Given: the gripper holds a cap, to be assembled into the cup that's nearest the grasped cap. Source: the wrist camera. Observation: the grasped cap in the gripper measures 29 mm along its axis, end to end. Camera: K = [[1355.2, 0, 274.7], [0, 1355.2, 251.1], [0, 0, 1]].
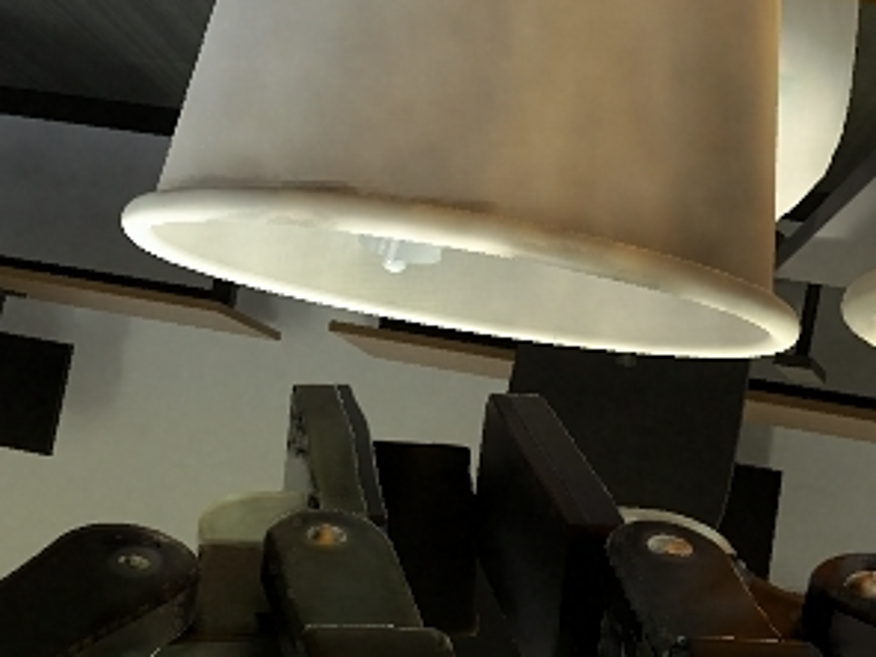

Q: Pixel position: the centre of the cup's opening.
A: (447, 295)
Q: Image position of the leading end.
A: (409, 443)
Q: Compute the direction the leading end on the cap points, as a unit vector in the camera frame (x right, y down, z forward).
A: [0.05, -0.99, 0.16]
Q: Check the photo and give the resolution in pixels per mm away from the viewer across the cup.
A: 0.9
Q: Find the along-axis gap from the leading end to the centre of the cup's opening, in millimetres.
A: 20 mm
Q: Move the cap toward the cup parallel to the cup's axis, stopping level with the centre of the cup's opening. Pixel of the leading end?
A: (435, 290)
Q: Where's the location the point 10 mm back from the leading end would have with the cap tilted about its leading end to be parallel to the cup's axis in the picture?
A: (396, 520)
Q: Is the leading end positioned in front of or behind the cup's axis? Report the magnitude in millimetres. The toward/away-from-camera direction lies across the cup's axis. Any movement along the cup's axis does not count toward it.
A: Can't tell exactly from this view: somewhere between 8 mm in front and 6 mm behind. I'd look again from closer, or from another side.
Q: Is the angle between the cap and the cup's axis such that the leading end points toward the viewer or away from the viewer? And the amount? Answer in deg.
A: away, 1°
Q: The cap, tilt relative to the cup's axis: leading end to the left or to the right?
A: left
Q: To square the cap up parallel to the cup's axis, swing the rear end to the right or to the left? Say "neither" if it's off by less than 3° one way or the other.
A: left
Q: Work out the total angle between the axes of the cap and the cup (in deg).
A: 8°
